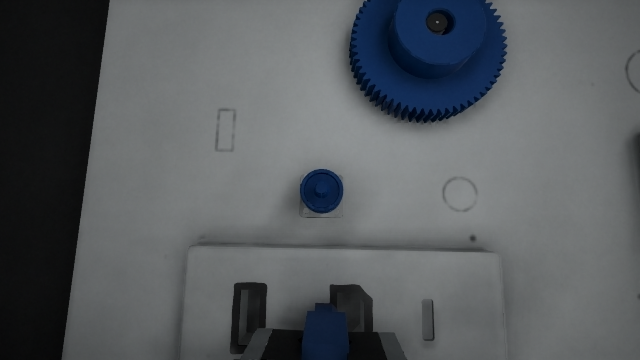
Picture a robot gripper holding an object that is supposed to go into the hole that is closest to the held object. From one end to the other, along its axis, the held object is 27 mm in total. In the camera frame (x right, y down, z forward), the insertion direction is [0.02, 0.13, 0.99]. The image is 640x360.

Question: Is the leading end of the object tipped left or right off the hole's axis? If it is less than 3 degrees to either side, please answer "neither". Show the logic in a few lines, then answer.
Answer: Leading end at (326, 326)
10 mm back along its center line: (325, 344)
If it were straight, that would be at (326, 340)
The difference has a component of 1.0 px left
At about 3.15 px/mm, that's 1.0 / 3.15 = 0.3 mm
Its tail end leans asin(0.3 / 10) = 2° that way, so its leading end points right
=> neither
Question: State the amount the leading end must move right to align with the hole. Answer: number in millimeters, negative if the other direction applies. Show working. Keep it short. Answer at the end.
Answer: Leading end at (326, 326), hole at (350, 319)
Gap along the axis ≈ 1.1 mm
Pushed straight in, it lands at (326, 325)
Its miss has a component of 25.2 px left
Scale that way ≈ 2.78 px/mm
Offset = 25.2 / 2.78 = 9.1 mm
=> 9.1
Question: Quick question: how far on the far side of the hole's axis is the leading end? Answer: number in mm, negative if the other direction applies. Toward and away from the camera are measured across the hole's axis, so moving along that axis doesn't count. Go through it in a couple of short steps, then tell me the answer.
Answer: Leading end at (326, 326), hole at (350, 319)
Gap along the axis ≈ 1.1 mm
Pushed straight in, it lands at (326, 325)
Its miss has a component of 3.1 px farther from the camera
Scale that way ≈ 2.96 px/mm
Offset = 3.1 / 2.96 = 1.0 mm
=> 1.0
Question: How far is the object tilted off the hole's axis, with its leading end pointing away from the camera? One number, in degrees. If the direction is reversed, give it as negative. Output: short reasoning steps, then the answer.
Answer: Leading end at (326, 326)
10 mm back along its center line: (325, 344)
If it were straight, that would be at (326, 340)
The difference has a component of 4.1 px farther from the camera
At about 3.38 px/mm, that's 4.1 / 3.38 = 1.2 mm
Its tail end leans asin(1.2 / 10) = 7° that way, so its leading end points closer to the camera
=> -7
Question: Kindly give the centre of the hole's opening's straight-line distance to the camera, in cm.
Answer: 10.7 cm
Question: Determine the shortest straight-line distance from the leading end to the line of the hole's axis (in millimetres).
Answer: 9.1
